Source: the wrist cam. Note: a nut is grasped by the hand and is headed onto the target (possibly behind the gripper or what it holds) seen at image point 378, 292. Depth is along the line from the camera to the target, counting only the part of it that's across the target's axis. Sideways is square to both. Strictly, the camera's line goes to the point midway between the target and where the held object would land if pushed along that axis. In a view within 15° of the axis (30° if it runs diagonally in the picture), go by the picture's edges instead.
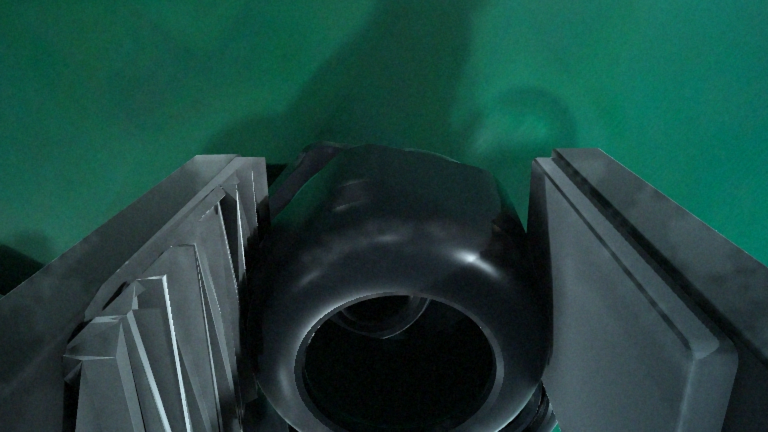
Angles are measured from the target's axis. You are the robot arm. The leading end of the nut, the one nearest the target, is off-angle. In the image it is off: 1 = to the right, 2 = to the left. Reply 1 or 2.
1

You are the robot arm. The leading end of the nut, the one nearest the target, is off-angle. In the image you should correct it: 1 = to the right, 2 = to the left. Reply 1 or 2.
2

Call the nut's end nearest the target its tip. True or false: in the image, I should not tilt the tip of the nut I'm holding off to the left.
False

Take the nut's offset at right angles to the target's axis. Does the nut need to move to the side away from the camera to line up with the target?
Yes

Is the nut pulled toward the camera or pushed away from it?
pulled

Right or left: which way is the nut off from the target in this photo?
It's off to the right.
